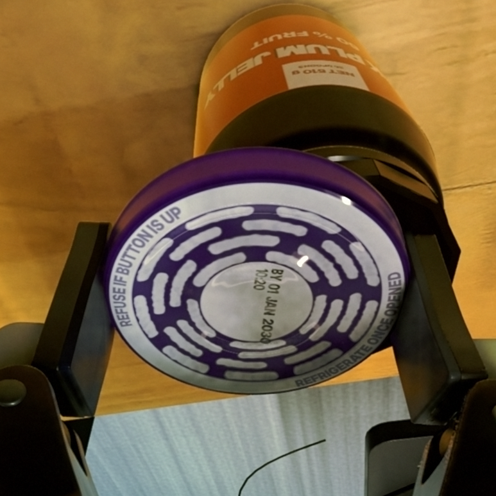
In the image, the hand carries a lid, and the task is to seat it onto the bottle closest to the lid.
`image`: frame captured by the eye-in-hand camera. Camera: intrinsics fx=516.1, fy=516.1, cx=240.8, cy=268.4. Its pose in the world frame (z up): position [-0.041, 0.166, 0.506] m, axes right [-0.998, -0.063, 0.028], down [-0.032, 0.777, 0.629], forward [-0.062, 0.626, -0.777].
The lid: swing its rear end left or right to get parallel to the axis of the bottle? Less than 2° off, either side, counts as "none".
none
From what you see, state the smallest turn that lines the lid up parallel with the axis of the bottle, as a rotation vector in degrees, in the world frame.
[3, -1, 0]
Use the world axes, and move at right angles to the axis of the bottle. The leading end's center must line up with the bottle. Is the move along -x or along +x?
-x
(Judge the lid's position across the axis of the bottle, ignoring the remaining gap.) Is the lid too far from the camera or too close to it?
Too close to the camera, by 9 mm.
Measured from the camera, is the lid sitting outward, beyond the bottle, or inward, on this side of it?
Inward
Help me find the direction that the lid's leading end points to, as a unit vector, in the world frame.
[-0.01, -0.04, -1.00]
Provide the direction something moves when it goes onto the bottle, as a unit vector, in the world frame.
[0.00, 0.00, -1.00]
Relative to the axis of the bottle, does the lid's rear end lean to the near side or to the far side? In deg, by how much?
2° to the far side
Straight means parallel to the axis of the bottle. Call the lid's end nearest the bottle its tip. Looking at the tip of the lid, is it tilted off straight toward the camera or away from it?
Toward
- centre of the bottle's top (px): (333, 284)
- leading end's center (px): (255, 278)
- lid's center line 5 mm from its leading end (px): (256, 293)
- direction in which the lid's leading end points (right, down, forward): [-0.01, -0.66, 0.75]
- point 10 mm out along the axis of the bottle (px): (341, 313)
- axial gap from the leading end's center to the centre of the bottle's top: 4 mm
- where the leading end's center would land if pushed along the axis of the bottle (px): (254, 268)
